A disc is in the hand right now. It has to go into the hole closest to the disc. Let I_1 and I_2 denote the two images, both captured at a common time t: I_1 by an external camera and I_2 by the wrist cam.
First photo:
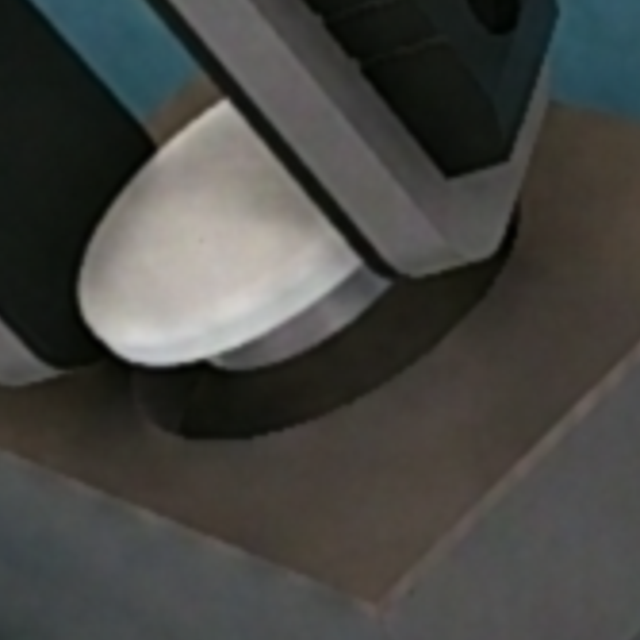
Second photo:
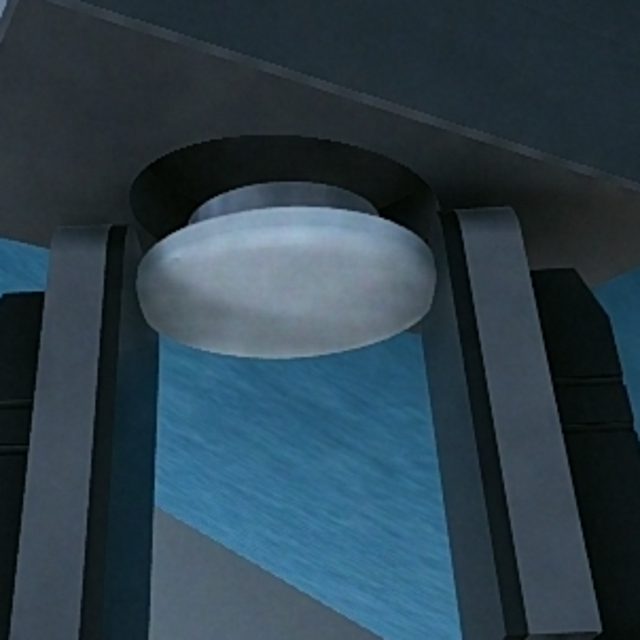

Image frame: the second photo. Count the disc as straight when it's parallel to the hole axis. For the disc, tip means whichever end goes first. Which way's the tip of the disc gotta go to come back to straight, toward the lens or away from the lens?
Toward
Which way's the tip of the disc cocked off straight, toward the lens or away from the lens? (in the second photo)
Away
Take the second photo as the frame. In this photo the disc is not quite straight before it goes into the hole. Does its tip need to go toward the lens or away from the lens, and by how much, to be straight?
Toward the lens, 2°
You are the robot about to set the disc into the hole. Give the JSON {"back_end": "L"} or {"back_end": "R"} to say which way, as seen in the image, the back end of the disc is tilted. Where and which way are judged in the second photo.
{"back_end": "R"}
